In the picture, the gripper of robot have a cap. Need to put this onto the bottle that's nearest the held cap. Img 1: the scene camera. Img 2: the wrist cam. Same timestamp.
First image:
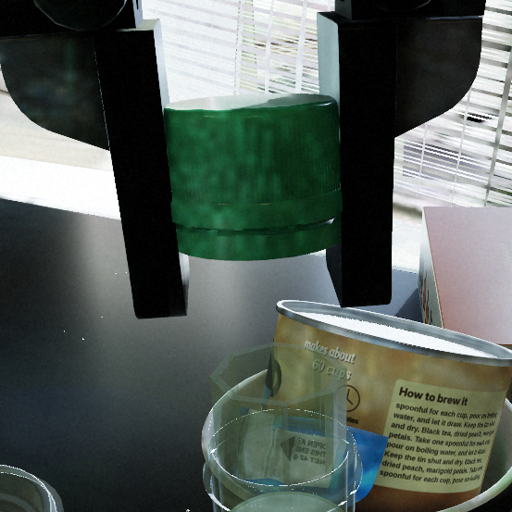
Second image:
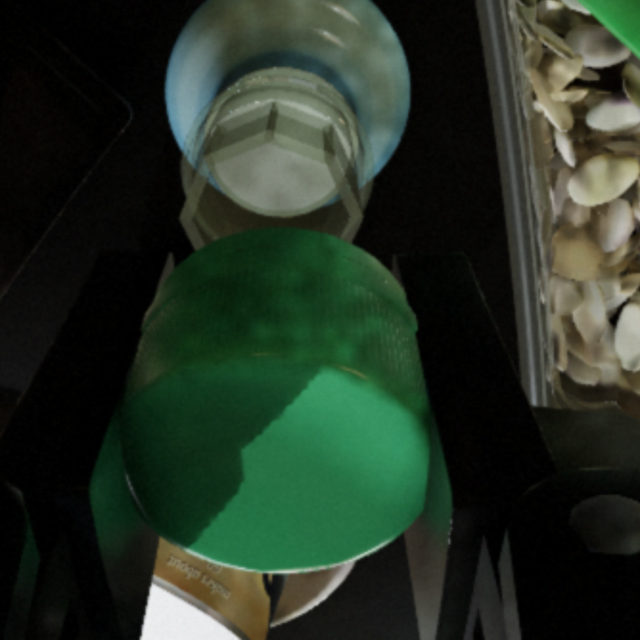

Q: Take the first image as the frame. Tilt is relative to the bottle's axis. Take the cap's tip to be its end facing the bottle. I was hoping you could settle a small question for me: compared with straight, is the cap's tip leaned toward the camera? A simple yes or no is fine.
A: Yes
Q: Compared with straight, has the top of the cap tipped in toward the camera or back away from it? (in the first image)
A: It has tipped 6 degrees back away from the camera.
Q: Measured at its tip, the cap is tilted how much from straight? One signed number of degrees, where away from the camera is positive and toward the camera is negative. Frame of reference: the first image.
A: -6°
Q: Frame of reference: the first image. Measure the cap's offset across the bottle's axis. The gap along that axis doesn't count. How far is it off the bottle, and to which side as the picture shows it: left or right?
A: 2 mm to the left
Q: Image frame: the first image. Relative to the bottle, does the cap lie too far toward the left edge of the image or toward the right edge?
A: It lies too far toward the left edge.
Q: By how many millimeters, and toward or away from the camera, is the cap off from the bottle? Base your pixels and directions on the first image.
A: 5 mm away from the camera.
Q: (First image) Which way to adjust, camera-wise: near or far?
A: Near.
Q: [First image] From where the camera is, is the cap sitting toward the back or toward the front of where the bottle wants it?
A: back
